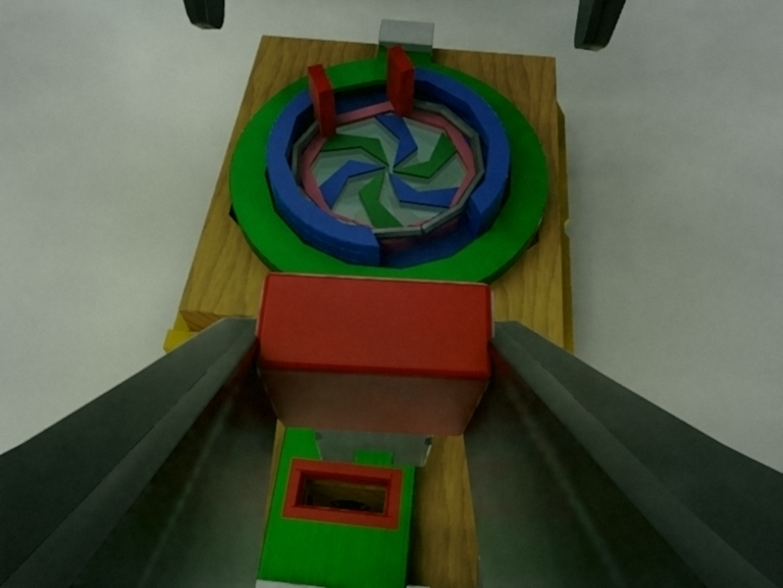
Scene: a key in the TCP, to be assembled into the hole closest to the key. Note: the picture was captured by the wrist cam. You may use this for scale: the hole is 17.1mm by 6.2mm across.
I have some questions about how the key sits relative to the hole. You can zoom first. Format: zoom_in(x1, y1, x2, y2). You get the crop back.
zoom_in(180, 140, 590, 550)
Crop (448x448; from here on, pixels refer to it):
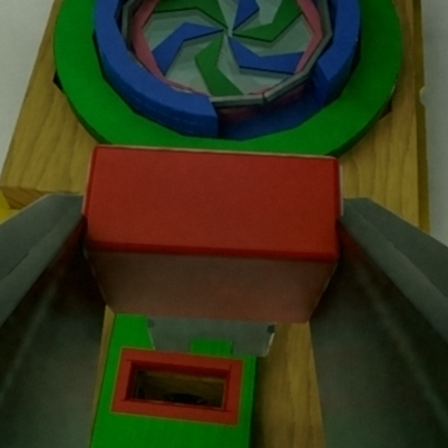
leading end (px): (211, 342)
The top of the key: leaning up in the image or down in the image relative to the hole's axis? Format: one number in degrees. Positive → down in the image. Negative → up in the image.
4
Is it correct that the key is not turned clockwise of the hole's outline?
Yes
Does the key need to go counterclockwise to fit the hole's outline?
No
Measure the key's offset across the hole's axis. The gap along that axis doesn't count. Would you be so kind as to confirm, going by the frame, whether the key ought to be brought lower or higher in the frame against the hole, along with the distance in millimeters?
Higher, 1.3 mm
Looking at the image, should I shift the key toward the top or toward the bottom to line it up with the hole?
Shift it toward the top of the image.
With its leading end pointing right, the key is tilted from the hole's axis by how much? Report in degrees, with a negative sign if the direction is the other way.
-1
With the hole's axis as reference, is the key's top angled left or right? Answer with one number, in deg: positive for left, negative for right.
-1
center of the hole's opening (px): (178, 385)
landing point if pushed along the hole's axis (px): (213, 392)
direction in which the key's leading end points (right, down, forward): [-0.03, 0.44, 0.90]
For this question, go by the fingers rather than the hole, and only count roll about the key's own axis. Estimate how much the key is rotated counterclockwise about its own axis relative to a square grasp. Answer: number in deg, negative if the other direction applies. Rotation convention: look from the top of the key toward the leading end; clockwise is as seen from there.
-2
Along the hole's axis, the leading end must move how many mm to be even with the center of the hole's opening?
Hard to tell from nearly end-on: probably 23 to 38 mm. A look from the side would help.
